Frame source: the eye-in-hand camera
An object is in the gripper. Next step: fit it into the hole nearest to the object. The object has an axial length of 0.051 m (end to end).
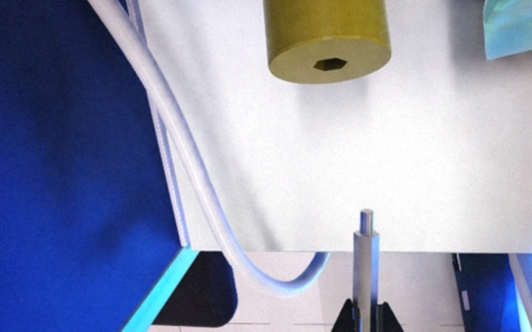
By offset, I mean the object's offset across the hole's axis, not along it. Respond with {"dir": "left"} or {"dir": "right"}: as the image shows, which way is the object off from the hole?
{"dir": "right"}
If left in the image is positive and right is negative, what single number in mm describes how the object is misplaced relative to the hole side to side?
-4.5 mm
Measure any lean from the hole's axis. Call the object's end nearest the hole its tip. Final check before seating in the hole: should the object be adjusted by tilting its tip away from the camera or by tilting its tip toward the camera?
It should be adjusted by tilting its tip 16° away from the camera.
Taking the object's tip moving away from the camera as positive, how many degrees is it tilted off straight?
-16°
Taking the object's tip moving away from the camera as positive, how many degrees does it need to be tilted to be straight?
16°
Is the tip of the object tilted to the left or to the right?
The tip is tilted to the right.
